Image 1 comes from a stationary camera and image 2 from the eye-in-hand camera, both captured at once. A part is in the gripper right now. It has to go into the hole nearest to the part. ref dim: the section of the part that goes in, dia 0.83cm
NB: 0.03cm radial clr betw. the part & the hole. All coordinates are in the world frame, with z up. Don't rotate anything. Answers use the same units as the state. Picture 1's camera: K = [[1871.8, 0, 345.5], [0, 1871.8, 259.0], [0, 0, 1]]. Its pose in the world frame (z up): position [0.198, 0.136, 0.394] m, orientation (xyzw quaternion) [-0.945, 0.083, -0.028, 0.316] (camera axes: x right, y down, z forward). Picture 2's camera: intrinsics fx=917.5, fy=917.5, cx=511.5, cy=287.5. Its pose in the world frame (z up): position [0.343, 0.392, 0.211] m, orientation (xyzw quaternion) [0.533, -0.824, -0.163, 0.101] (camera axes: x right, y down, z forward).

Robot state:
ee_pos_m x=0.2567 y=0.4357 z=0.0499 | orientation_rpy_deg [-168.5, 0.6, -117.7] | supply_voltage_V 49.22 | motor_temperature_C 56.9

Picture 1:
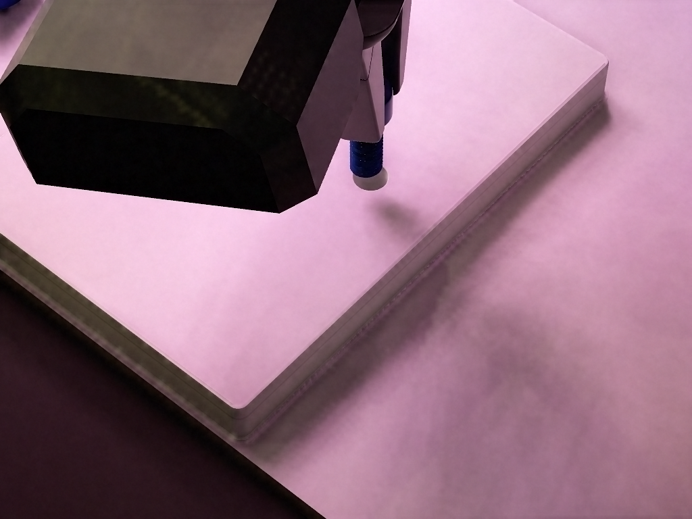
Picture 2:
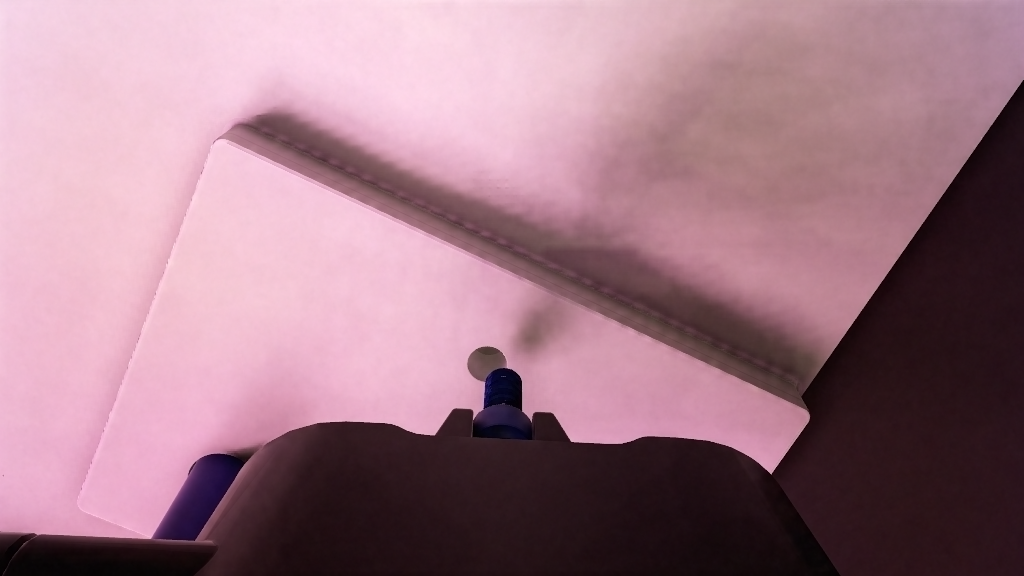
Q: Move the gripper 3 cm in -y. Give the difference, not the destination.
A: x=0.0000 y=-0.0300 z=0.0000
